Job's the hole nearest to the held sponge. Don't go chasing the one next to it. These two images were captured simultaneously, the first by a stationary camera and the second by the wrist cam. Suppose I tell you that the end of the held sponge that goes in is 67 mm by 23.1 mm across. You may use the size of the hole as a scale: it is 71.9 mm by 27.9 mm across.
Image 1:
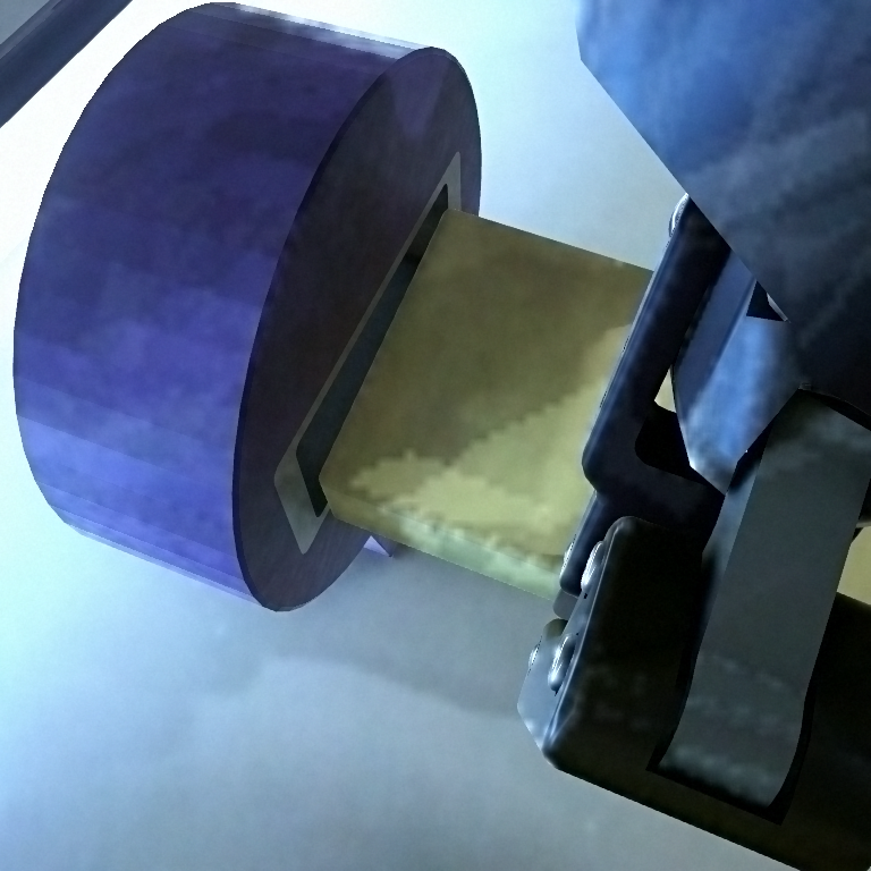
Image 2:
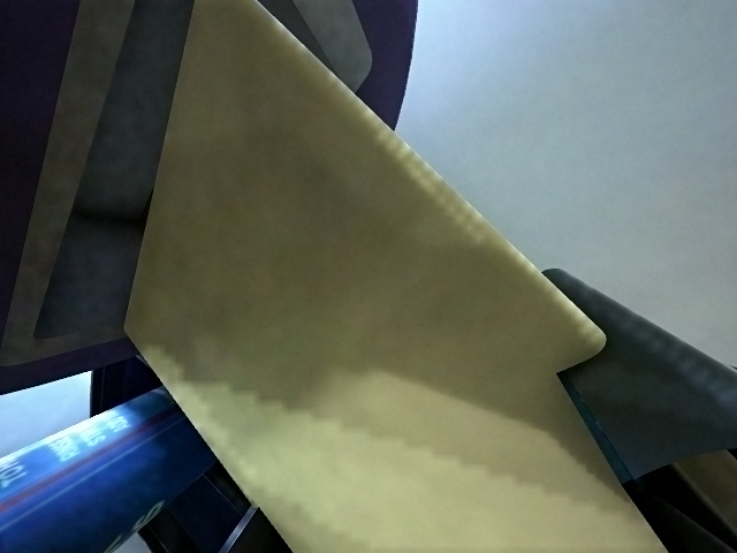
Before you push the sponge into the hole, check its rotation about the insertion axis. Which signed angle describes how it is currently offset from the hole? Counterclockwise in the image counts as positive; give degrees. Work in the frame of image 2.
+8°

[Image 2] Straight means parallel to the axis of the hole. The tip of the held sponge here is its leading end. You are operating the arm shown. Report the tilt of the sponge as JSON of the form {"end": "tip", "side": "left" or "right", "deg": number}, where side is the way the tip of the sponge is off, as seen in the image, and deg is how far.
{"end": "tip", "side": "left", "deg": 3}

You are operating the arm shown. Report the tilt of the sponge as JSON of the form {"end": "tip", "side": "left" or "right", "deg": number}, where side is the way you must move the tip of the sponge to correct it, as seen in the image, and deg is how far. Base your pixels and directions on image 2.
{"end": "tip", "side": "right", "deg": 3}

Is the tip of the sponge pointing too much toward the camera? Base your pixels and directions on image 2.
Yes

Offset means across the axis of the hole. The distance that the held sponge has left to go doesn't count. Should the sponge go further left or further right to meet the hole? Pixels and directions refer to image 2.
left

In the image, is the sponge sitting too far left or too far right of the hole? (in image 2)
Right

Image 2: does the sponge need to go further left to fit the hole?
yes

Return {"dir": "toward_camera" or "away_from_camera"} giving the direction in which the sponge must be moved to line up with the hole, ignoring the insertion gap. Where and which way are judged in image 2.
{"dir": "toward_camera"}

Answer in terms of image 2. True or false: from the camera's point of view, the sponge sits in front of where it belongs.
False
